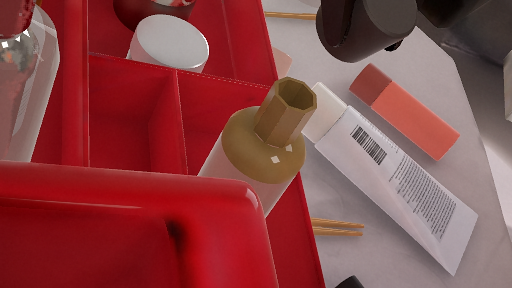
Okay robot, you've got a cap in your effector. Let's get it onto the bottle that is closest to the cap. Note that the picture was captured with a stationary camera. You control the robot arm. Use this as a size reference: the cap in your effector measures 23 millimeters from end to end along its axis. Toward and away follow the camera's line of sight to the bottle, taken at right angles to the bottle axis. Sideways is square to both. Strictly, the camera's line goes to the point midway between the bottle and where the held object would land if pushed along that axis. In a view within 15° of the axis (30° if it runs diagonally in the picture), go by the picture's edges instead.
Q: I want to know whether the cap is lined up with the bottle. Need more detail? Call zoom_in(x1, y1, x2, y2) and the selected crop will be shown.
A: zoom_in(170, 0, 410, 240)
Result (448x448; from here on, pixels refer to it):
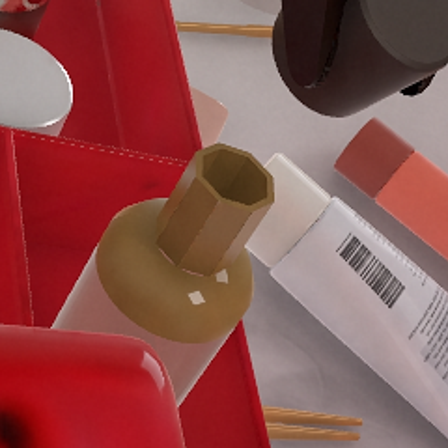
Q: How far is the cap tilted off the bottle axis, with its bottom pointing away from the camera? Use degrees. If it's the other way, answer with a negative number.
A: 16
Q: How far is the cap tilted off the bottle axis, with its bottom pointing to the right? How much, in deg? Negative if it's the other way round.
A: -19
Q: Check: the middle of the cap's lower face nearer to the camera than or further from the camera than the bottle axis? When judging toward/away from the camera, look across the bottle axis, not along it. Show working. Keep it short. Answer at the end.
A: Bottom at (321, 57), bottle at (235, 176)
Gap along the axis ≈ 36.7 mm
Pushed straight on, it lands at (230, 200)
Its miss has a component of 22.7 px nearer to the camera
Scale that way ≈ 3.34 px/mm
Offset = 22.7 / 3.34 = 6.8 mm
Answer: Nearer
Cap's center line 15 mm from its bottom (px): (379, 23)
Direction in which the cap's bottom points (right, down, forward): [-0.52, 0.24, 0.82]
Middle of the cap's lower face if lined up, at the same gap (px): (324, 34)
